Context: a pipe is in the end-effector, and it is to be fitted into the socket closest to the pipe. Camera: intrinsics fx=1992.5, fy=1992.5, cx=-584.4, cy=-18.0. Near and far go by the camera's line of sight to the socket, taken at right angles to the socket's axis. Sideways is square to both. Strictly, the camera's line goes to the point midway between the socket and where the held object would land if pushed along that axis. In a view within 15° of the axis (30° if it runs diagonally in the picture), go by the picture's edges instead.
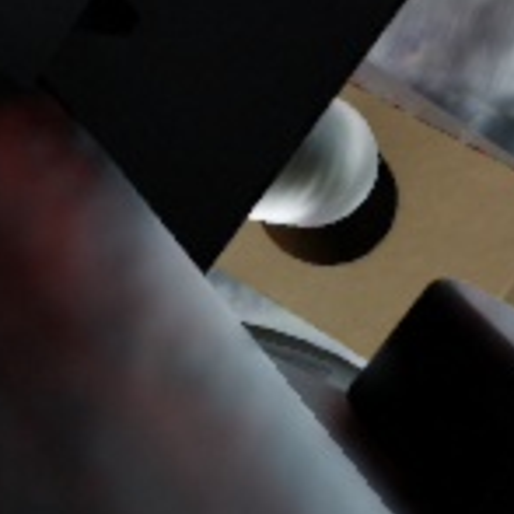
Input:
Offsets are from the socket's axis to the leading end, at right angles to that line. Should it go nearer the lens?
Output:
No
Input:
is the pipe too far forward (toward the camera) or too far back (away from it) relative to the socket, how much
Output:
too far forward, 2.8 mm
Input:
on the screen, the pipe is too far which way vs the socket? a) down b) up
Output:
b
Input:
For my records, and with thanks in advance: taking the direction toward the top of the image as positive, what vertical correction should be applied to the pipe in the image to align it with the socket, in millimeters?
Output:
-4.4 mm
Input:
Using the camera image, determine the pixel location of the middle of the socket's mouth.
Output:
(325, 197)
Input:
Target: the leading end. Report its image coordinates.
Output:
(306, 158)
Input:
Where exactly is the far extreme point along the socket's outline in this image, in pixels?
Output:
(262, 167)
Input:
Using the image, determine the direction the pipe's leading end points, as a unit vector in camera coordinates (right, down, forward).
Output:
[0.64, 0.14, 0.76]
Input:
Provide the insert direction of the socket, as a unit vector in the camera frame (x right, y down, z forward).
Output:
[0.67, 0.24, 0.70]
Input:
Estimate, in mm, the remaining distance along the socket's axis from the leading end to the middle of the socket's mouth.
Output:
21.9 mm
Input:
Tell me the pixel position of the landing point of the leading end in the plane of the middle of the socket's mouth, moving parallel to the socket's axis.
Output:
(352, 182)
